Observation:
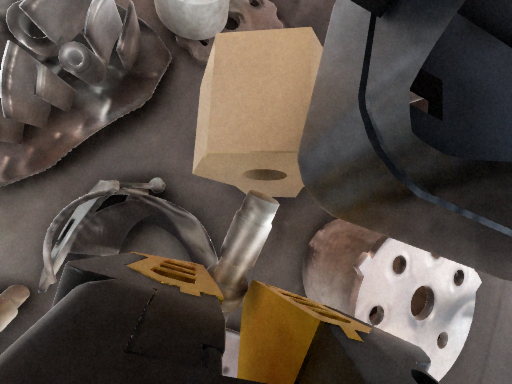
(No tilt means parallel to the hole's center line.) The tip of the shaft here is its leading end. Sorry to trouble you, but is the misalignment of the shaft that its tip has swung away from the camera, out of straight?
No
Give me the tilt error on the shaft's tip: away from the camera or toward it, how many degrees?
Toward the camera, 19°
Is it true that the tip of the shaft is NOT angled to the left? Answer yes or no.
yes
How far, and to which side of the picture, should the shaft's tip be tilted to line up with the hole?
22° to the left
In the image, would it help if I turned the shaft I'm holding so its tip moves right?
No
